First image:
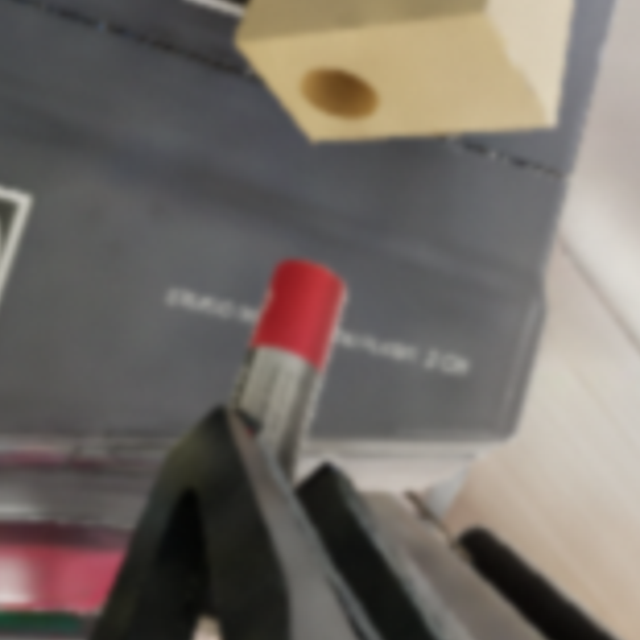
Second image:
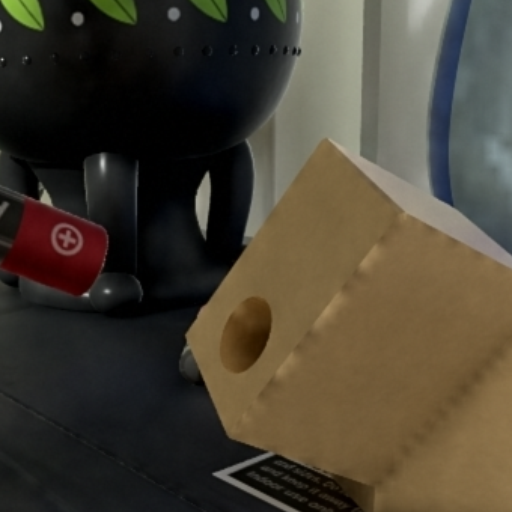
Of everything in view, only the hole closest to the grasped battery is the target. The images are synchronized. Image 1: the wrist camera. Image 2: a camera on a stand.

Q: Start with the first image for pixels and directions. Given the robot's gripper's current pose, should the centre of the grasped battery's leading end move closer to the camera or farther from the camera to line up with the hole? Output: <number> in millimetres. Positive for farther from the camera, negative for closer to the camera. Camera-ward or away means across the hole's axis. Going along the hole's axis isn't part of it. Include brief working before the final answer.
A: The first image: leading end at [314, 269], hole at [338, 94]
The second image: leading end at [99, 265], hole at [244, 334]
Let g be the gap along the axis, d the offset away from the first image's camera, and s the offset to the right in the first image
s ≈ 3.7 mm
In the first image it looks 24.0 mm out along the axis: 0.84 g + 0.55 d - 0.01 s = 24.0
In the second image it looks -1.3 mm across the axis (down is positive): 0.88 d - 0.48 s = -1.3
Solving: g = 28.3 mm, d = 0.5 mm
Answer: -0.5
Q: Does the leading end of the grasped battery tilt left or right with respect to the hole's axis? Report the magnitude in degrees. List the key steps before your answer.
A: Leading end at [314, 269]
30 mm back along its center line: [245, 493]
If it were straight, that would be at [250, 494]
The difference has a component of 5.5 px left
At about 8.36 px/mm, that's 5.5 / 8.36 = 0.7 mm
Its back end leans asin(0.7 / 30) = 1° that way, so its leading end points right
Answer: Right, 1 degree
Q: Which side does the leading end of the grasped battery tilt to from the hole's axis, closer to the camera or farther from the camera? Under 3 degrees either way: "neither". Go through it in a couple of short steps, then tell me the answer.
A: If it were straight, the grasped battery would be seen about 65° from end-on
It's seen about 66° from end-on
Its back end leans 66 - 65 = 1° farther from the camera, so its leading end points closer to the camera
Answer: neither
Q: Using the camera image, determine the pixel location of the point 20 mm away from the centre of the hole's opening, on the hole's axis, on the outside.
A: [305, 206]
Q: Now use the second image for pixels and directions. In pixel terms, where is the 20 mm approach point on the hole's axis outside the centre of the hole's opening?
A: [137, 290]
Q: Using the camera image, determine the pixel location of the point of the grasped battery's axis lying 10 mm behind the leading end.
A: [34, 240]
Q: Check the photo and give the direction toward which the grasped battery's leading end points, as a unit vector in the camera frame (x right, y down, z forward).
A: [0.87, 0.33, 0.37]
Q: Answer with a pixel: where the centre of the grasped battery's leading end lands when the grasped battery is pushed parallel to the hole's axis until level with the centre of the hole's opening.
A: [259, 331]
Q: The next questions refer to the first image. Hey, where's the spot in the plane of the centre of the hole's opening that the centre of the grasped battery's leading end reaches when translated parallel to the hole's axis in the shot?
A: [361, 103]
